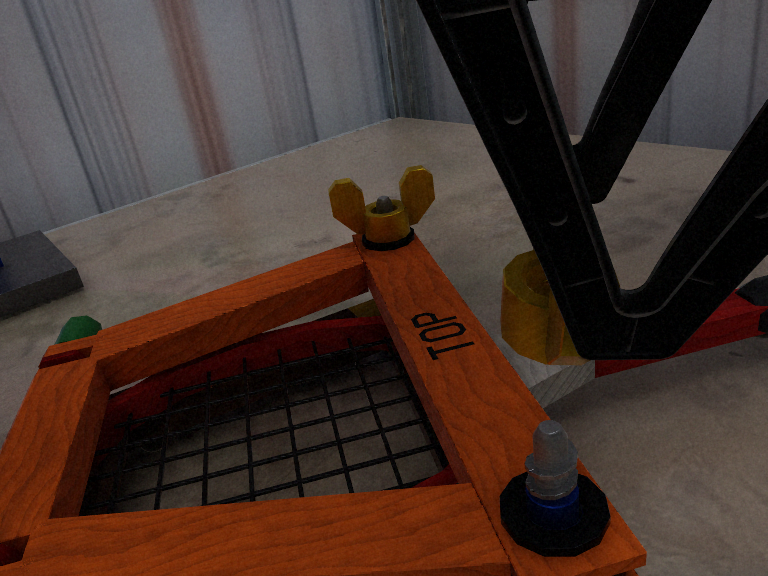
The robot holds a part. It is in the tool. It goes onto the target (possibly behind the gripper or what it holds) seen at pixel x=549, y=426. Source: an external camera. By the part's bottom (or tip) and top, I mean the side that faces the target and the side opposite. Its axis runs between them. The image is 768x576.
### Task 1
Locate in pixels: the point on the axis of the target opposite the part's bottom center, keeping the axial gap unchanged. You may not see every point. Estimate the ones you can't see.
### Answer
(545, 329)
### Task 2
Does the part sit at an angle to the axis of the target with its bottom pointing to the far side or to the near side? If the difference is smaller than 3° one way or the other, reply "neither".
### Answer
Far side
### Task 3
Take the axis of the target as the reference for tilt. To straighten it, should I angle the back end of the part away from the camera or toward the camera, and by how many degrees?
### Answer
Away from the camera, 7.5 degrees
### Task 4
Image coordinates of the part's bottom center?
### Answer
(553, 331)
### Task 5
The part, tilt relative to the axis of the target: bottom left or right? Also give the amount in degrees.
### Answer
Left, 6.2°
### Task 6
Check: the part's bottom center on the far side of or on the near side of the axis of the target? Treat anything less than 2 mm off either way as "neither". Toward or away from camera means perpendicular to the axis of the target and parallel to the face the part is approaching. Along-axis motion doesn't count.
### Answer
neither
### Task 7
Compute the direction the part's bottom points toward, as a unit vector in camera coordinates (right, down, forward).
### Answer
[0.06, 0.81, 0.58]
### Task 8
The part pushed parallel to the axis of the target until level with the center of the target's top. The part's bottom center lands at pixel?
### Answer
(557, 429)
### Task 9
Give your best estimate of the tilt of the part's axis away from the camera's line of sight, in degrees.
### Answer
51.3°
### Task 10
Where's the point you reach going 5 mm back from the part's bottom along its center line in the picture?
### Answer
(556, 312)
